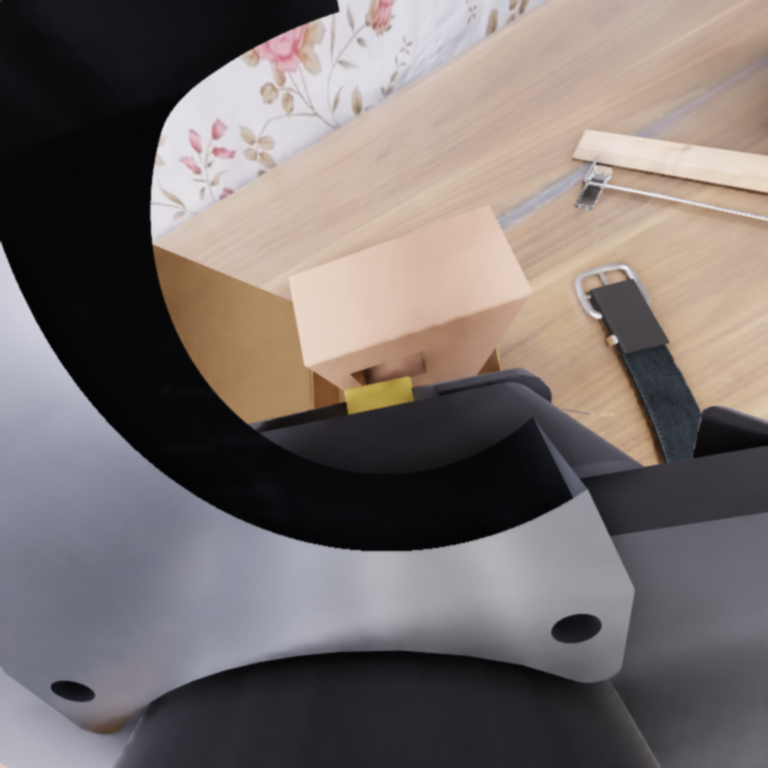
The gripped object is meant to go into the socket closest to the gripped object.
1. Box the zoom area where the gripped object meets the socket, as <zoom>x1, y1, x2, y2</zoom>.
<zoom>270, 280, 450, 460</zoom>
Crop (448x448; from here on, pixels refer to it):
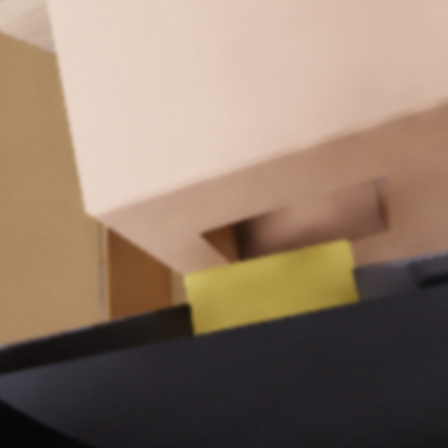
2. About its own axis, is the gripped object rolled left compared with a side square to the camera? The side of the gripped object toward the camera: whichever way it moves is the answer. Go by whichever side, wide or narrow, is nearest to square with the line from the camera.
Yes
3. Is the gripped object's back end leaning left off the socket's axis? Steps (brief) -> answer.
Leading end at (275, 270)
10 mm back along its center line: (285, 320)
If it were straight, that would be at (288, 319)
The difference has a component of 3.8 px left
At about 5.24 px/mm, that's 3.8 / 5.24 = 0.7 mm
Its back end leans asin(0.7 / 10) = 4° that way, so its leading end points right
Answer: Yes
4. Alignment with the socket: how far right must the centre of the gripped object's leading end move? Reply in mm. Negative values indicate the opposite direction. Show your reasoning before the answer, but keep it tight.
Leading end at (275, 270), socket at (304, 232)
Gap along the axis ≈ 4.5 mm
Pushed straight in, it lands at (269, 248)
Its miss has a component of 38.3 px left
Scale that way ≈ 5.17 px/mm
Offset = 38.3 / 5.17 = 7.4 mm
Answer: 7.4
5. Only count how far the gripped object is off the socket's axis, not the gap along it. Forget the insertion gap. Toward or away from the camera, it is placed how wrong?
Too far away from the camera
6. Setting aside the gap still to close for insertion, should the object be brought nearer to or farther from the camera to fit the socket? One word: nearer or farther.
nearer
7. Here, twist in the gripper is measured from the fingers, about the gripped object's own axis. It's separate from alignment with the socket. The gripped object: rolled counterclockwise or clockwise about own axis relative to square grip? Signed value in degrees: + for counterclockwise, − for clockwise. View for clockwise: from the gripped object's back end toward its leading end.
0
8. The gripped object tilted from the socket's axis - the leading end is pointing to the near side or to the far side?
Near side
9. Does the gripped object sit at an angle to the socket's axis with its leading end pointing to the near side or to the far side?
Near side
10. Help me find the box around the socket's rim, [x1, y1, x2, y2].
[197, 174, 389, 275]
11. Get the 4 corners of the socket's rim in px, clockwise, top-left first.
(197, 233), (387, 174), (389, 230), (243, 275)
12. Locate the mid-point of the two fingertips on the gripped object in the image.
(287, 313)
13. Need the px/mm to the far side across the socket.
1.6
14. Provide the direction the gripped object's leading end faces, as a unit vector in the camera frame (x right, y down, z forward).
[-0.19, -0.96, 0.21]
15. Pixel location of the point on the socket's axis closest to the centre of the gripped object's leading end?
(311, 254)
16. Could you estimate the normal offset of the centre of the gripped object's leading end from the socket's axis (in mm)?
8.6 mm
